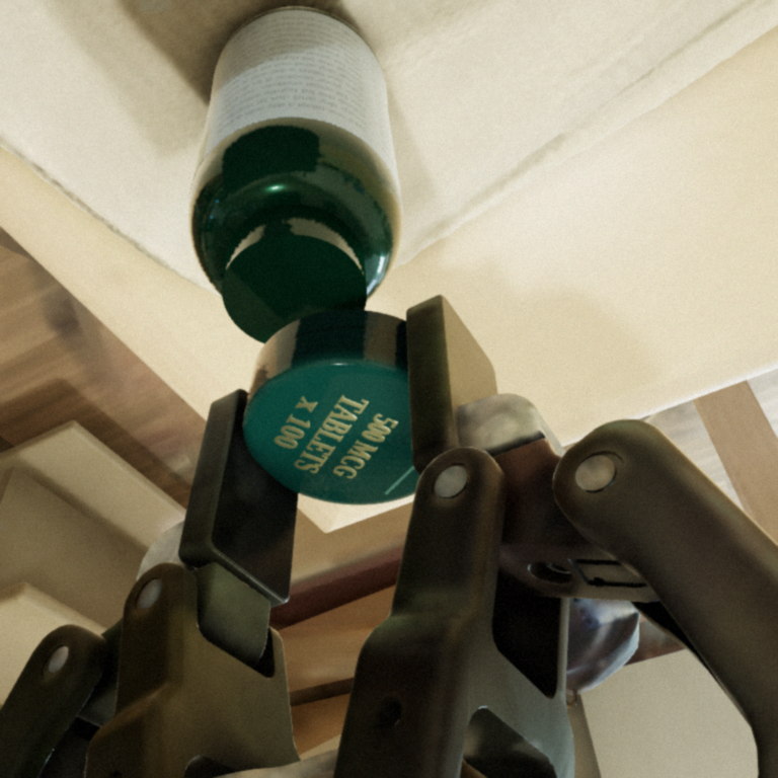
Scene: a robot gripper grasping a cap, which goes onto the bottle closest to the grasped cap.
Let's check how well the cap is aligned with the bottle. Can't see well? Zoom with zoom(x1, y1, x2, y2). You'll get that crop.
zoom(140, 110, 570, 540)
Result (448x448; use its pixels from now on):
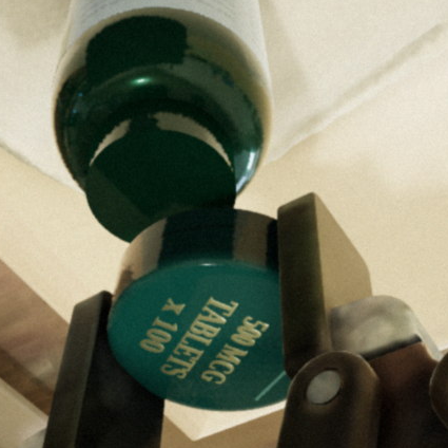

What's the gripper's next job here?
Swing the cap's tail end 5° right, pivoting on its leading end. Shift the cap 12.0 mm left and 3.7 mm toward the camera. Then guide it straight on.

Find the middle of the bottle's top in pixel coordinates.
(161, 193)

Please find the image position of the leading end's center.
(225, 289)

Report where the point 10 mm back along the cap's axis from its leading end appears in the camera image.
(221, 329)

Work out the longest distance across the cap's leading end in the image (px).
215 px

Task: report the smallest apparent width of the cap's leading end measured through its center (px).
152 px

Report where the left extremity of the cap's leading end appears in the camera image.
(117, 283)

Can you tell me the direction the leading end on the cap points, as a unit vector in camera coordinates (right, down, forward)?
[0.03, -0.71, 0.71]

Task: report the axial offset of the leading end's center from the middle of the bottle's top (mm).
24.2 mm

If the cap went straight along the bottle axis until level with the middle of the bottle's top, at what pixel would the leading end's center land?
(220, 207)

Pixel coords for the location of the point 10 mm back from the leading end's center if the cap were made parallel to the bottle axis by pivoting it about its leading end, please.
(227, 329)

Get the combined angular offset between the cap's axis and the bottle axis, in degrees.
5°

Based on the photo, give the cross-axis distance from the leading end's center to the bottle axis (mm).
12.5 mm
